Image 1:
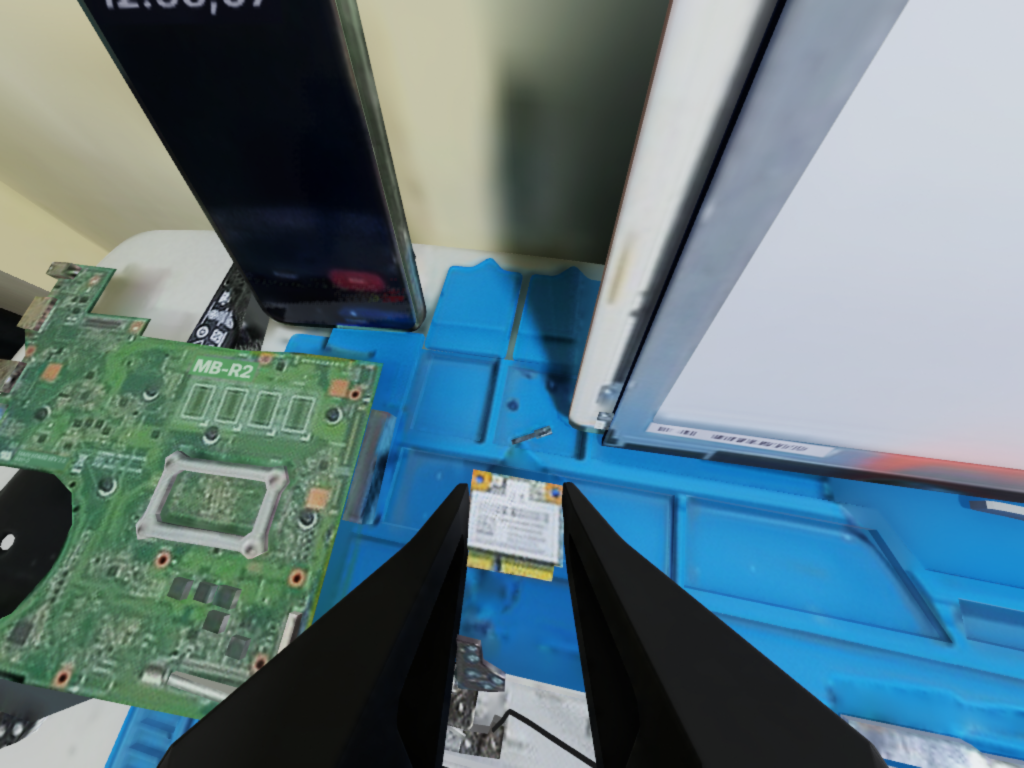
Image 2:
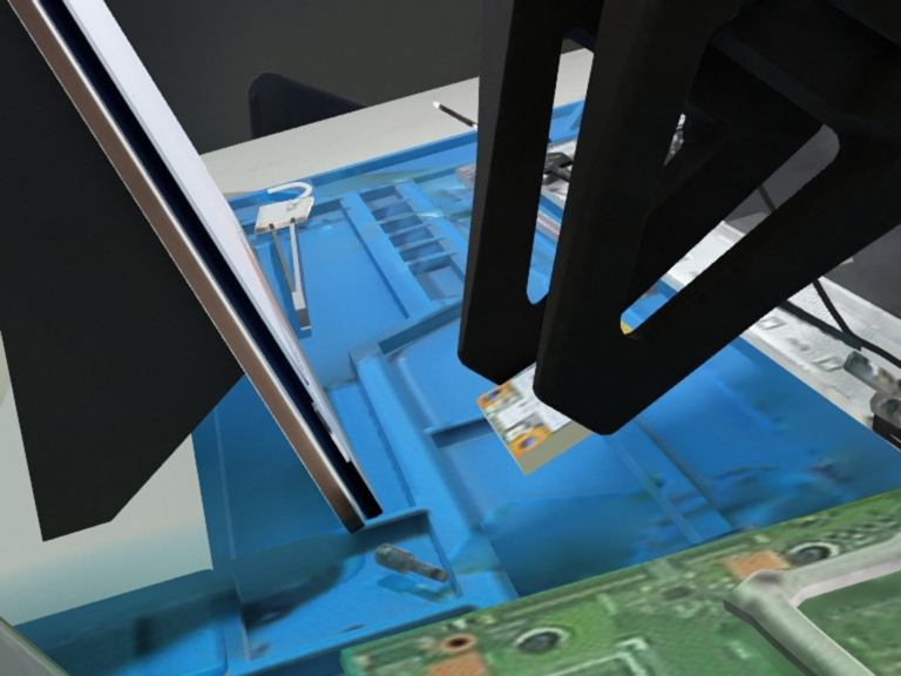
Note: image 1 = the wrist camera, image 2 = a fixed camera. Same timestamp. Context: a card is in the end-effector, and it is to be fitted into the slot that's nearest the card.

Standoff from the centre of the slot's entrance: 20.0 mm
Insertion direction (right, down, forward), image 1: [0.08, 0.34, 0.94]
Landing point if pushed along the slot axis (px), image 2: (601, 510)
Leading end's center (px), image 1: (513, 523)
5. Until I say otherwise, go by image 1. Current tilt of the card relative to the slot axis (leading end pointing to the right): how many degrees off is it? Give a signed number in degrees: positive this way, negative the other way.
-3
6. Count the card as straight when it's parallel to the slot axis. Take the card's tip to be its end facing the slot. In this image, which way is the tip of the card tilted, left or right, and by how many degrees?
Left, 3 degrees
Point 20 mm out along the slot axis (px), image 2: (548, 404)
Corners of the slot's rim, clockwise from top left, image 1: (401, 446), (674, 494), (672, 585), (379, 523)
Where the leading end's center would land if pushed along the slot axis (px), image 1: (517, 520)
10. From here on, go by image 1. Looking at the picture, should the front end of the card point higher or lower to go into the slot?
higher
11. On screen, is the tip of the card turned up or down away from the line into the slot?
down
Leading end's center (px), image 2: (576, 399)
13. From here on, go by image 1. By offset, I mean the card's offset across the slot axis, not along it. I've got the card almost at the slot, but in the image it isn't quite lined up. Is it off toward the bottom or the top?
bottom
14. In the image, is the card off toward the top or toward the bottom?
Bottom
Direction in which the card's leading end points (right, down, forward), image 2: [0.46, 0.83, 0.31]
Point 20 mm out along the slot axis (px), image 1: (521, 509)
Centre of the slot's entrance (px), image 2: (574, 514)
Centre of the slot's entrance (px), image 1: (524, 509)
